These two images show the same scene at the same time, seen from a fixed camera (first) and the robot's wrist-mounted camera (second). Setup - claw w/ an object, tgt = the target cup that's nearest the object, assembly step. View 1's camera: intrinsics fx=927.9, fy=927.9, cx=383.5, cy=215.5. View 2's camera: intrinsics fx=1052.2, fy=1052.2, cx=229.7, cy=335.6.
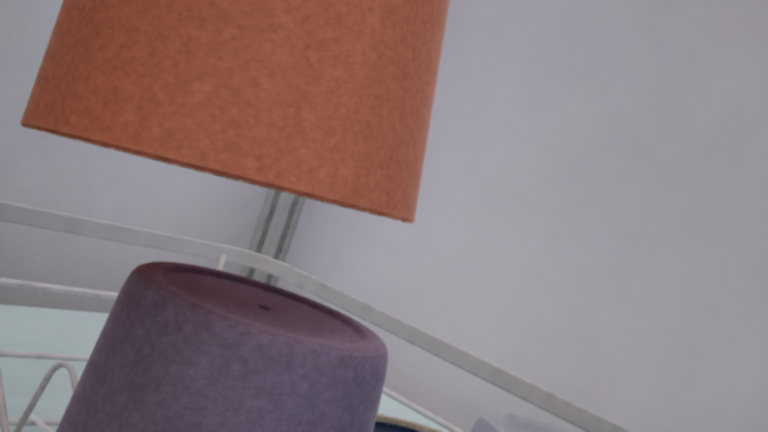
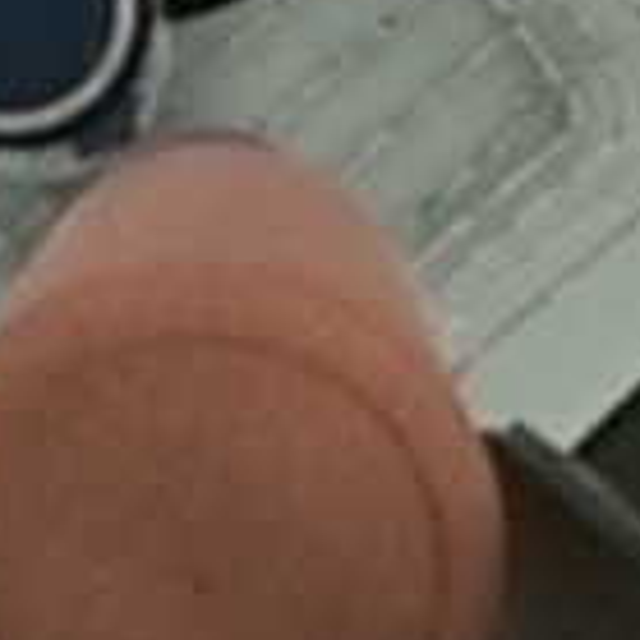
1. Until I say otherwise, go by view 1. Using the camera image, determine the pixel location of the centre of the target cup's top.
[265, 303]
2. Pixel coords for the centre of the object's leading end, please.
[223, 177]
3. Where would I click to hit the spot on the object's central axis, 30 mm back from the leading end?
[256, 46]
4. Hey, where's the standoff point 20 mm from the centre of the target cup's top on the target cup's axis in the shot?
[293, 219]
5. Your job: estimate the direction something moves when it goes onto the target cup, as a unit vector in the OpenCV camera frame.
[-0.32, 0.94, 0.05]
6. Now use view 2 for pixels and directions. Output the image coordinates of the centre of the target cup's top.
[220, 256]
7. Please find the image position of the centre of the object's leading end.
[217, 339]
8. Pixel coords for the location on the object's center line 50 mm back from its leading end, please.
[212, 393]
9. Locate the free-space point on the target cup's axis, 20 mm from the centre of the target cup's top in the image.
[225, 260]
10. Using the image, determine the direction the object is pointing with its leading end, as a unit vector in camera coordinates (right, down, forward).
[0.01, -0.19, 0.98]
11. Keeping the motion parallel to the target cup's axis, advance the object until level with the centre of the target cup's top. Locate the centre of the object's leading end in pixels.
[212, 328]
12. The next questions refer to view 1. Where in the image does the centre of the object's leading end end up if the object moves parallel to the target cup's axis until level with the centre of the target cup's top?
[190, 278]
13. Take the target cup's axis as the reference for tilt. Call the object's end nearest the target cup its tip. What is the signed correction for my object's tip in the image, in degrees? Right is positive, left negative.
-5°
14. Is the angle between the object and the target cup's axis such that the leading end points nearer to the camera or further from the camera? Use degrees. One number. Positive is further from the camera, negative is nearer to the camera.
-4
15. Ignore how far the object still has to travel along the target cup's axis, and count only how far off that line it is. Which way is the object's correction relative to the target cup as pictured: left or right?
Right
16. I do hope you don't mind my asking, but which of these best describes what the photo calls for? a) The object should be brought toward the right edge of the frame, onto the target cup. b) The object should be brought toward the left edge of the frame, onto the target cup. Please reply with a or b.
a
